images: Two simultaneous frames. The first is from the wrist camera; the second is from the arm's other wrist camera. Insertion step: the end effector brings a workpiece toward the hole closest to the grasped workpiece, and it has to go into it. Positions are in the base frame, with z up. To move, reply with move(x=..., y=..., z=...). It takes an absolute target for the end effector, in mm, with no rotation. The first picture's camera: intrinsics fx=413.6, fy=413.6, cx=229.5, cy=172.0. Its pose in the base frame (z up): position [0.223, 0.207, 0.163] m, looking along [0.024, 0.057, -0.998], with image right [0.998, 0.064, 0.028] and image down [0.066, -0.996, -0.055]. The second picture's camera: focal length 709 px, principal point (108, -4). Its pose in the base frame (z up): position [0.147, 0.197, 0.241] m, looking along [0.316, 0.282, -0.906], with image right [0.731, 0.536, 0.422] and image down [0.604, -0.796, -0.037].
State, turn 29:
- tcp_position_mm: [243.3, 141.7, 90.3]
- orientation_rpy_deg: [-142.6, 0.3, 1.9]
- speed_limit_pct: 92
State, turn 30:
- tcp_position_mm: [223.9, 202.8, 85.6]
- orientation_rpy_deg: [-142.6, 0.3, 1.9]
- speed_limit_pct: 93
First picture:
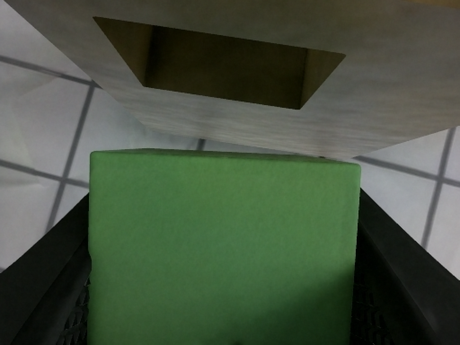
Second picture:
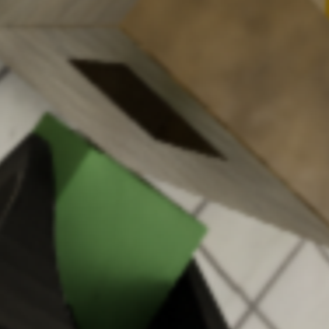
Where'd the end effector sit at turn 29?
[243.3, 141.7, 90.3]
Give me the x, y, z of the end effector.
[223.9, 202.8, 85.6]
